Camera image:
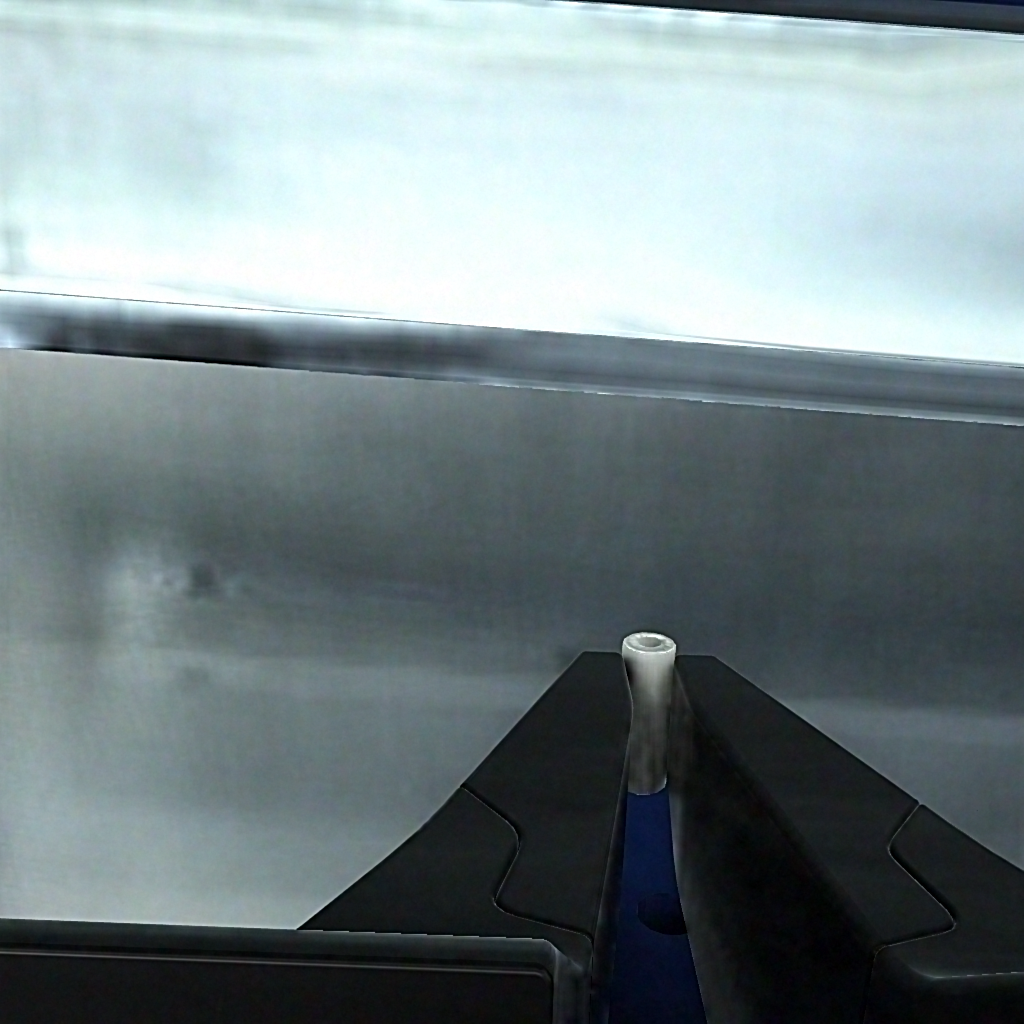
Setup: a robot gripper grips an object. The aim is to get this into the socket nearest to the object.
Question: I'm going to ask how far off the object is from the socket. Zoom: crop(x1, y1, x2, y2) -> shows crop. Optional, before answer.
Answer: crop(400, 500, 910, 1010)
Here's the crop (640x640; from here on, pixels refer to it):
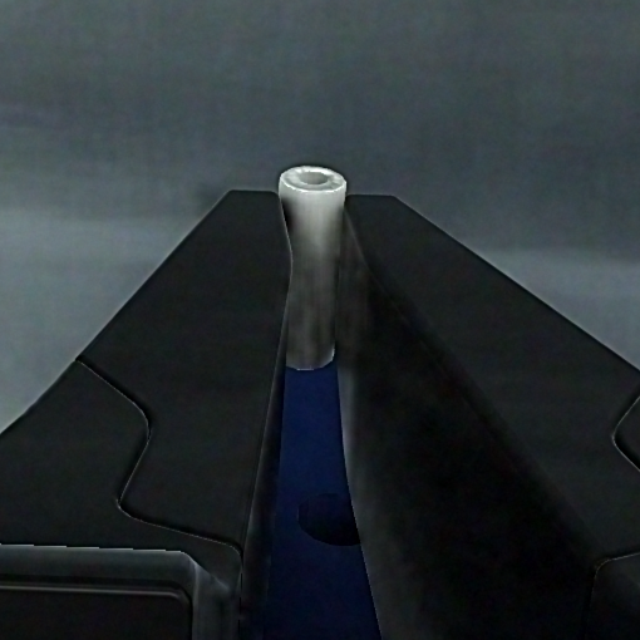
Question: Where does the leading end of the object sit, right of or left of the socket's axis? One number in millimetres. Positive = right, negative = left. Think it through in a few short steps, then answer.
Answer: Leading end at x=301, y=354, socket at x=337, y=518
Gap along the axis ≈ 16.6 mm
Pushed straight in, it lands at x=291, y=533
Its miss has a component of 45.2 px left
Scale that way ≈ 12.29 px/mm
Offset = 45.2 / 12.29 = 3.7 mm
Answer: -3.7
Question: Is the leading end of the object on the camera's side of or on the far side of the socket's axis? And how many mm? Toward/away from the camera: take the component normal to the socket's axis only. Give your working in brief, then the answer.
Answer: Leading end at x=301, y=354, socket at x=337, y=518
Gap along the axis ≈ 16.6 mm
Pushed straight in, it lands at x=291, y=533
Its miss has a component of 19.6 px towards the camera
Scale that way ≈ 7.72 px/mm
Offset = 19.6 / 7.72 = 2.5 mm
Answer: camera's side, 2.5 mm
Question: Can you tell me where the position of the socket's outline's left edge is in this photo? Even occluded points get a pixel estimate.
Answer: x=296, y=514
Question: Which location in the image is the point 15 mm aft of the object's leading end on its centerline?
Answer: x=313, y=178
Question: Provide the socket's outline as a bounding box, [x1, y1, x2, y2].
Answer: [296, 493, 378, 545]
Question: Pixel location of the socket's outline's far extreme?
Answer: x=338, y=493
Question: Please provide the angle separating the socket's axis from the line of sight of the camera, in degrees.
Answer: 53°
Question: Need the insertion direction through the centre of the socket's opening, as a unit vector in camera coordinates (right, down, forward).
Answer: [-0.02, 0.95, 0.30]
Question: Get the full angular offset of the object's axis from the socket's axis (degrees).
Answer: 1°
